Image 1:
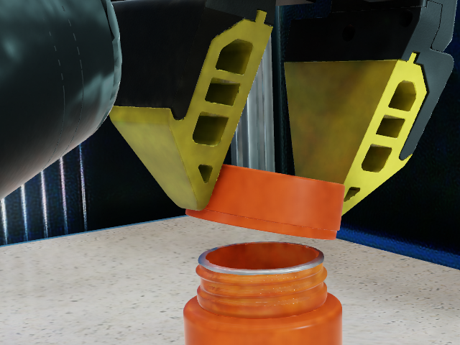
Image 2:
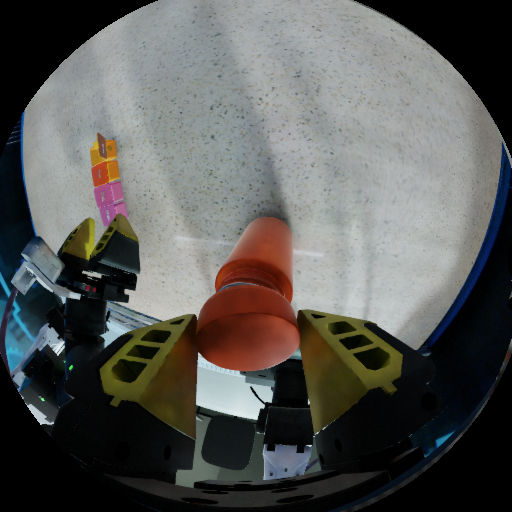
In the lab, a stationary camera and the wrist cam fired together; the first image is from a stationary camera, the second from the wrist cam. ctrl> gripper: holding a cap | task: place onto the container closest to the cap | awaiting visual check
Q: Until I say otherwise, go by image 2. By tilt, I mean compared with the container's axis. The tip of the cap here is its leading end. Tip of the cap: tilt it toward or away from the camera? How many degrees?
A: Toward, 3°

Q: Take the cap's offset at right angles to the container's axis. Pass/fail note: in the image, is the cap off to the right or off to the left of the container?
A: Off to the right

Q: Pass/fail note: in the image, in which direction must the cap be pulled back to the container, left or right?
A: Left

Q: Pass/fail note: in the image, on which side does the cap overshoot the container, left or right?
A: Right

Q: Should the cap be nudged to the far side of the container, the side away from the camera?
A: Yes

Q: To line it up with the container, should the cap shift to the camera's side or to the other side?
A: the other side

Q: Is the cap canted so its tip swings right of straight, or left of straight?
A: Left

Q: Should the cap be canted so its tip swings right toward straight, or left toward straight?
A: Right

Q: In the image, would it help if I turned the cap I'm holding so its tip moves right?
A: Yes
